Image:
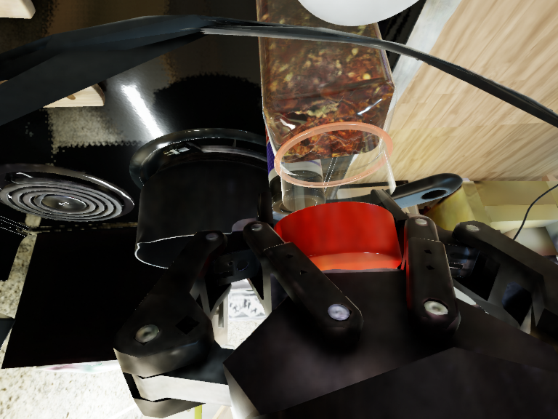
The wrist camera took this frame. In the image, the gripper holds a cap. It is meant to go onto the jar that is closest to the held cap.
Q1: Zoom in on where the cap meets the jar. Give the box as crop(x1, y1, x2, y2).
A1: crop(220, 60, 460, 300)
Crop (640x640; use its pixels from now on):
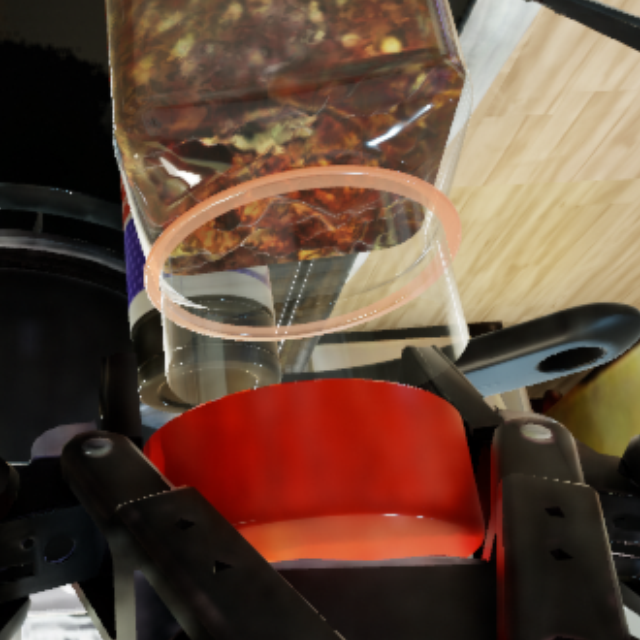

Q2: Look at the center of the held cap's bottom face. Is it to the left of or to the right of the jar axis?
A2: left

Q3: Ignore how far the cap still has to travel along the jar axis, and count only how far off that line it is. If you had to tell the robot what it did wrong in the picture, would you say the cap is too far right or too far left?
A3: I'd say it's too far left.
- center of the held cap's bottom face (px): [297, 451]

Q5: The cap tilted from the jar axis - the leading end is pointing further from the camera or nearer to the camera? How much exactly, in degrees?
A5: further, 5°

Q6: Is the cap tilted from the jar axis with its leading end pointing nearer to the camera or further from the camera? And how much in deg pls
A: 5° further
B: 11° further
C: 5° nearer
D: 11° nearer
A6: A
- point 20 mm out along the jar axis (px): [315, 376]

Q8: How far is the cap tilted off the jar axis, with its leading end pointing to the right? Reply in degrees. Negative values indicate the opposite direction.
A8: 0
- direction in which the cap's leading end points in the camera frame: [-0.04, -0.89, 0.44]
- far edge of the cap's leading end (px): [306, 500]

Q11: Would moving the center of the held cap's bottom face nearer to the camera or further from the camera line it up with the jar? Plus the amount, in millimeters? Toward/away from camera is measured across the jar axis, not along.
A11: nearer, 10 mm

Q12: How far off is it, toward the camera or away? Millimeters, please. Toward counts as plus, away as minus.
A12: -10 mm
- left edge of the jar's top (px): [147, 300]
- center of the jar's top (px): [299, 274]
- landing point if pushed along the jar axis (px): [277, 304]
